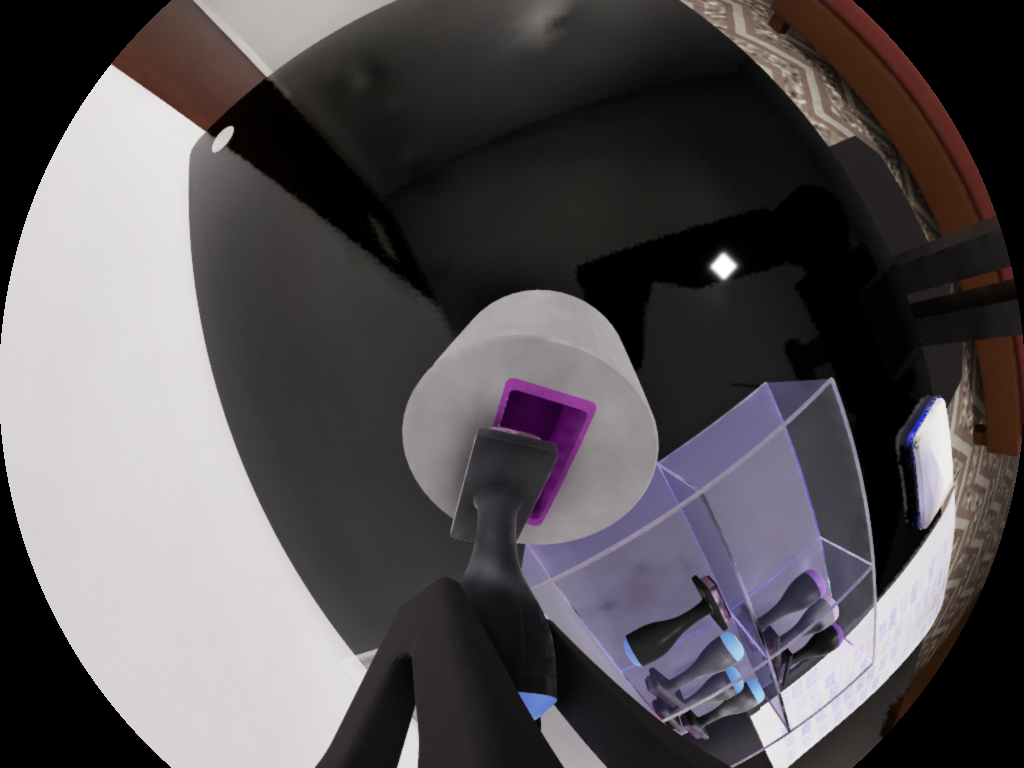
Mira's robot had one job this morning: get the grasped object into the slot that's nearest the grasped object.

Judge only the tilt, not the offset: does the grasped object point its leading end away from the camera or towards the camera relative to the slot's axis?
towards

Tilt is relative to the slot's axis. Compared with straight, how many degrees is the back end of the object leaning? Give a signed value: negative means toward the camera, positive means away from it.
+2°

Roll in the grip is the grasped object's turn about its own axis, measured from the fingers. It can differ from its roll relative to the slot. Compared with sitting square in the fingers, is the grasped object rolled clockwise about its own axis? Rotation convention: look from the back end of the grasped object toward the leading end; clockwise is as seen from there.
no

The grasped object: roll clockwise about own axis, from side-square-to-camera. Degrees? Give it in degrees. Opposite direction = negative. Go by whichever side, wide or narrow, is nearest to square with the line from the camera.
12

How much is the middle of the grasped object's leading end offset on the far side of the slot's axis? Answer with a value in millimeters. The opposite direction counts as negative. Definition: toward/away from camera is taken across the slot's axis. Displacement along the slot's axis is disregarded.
4.7

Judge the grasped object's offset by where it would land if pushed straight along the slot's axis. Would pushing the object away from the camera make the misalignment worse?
Yes

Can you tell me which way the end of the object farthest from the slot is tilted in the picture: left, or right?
Right
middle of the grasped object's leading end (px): [499, 478]
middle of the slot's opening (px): [526, 463]
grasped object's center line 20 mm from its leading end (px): [495, 539]
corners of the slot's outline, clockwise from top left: [510, 388], [589, 412], [538, 520], [475, 502]
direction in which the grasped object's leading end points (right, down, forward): [0.01, -0.49, 0.87]
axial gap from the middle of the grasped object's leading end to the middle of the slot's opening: 2.5 mm
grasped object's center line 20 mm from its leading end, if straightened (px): [484, 535]
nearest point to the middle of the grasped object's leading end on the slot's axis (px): [525, 469]
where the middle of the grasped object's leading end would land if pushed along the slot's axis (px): [500, 472]
